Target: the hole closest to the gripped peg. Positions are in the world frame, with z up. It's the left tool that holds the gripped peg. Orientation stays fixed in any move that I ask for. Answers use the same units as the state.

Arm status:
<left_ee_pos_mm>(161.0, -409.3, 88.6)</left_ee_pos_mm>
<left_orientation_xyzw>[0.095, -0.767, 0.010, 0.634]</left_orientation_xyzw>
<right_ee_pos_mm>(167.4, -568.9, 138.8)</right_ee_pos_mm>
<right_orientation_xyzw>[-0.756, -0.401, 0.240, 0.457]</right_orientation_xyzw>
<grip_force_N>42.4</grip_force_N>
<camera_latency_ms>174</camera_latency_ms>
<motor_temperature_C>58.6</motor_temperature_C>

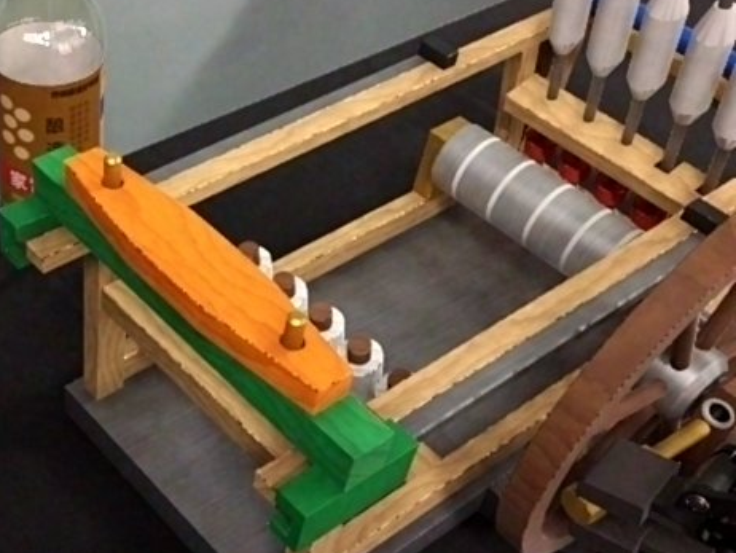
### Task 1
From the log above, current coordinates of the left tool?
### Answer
(161.0, -409.3, 88.6)
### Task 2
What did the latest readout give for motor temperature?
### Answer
58.6 C
